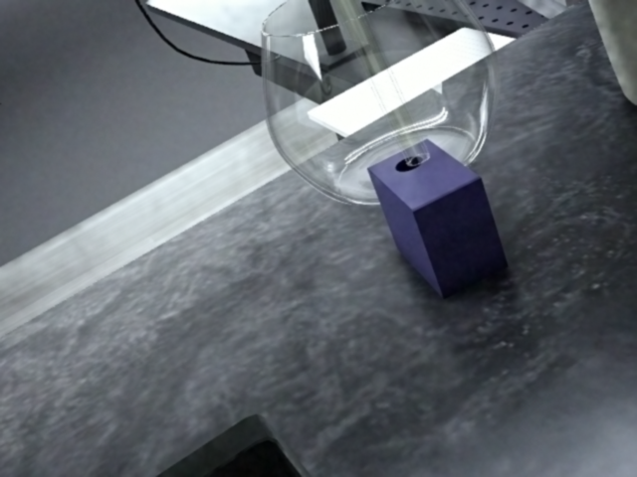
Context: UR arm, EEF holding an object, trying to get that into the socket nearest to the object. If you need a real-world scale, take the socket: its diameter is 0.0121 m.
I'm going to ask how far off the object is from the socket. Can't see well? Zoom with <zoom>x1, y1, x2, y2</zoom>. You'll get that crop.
<zoom>370, 90, 470, 190</zoom>
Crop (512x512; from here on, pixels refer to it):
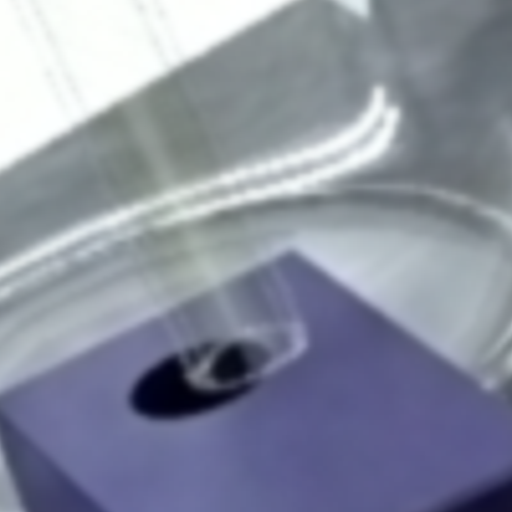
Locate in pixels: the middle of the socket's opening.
[200, 378]
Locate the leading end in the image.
[249, 358]
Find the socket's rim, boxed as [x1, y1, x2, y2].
[129, 339, 271, 418]
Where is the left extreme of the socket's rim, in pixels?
[130, 403]
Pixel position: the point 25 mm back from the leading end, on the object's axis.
[127, 92]
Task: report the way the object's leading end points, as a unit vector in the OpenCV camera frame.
[0.44, 0.80, 0.41]
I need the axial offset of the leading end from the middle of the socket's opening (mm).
1.4 mm
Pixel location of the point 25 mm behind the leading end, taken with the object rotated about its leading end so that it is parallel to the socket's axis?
[156, 86]
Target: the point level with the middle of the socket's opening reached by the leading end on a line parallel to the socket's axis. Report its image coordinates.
[254, 372]
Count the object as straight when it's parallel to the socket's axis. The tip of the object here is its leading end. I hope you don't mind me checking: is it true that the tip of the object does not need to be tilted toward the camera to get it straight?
Yes
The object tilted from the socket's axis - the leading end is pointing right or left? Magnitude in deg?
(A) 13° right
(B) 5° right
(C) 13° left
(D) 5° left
B
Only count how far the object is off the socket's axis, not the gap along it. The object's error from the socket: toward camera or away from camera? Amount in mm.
Toward camera, 2.2 mm.
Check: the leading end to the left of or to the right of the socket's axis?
right
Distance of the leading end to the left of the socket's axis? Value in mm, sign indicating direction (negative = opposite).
-4.3
